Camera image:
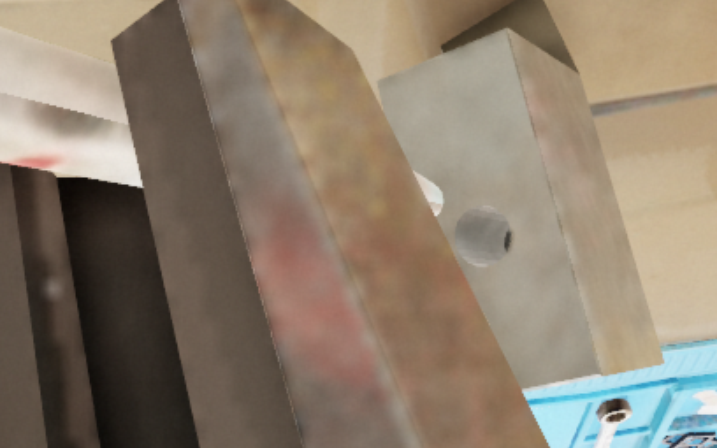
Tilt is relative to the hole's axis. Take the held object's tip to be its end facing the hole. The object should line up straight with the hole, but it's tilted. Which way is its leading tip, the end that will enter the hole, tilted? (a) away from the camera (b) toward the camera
a
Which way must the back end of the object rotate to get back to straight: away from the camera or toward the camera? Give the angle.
Away from the camera, 4°
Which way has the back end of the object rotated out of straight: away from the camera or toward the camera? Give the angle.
Toward the camera, 4°
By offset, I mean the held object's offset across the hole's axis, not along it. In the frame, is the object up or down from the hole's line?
It's up from the line in the frame.
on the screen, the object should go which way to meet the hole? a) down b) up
a
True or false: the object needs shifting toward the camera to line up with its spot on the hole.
False
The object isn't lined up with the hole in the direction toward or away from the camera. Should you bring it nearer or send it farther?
Farther
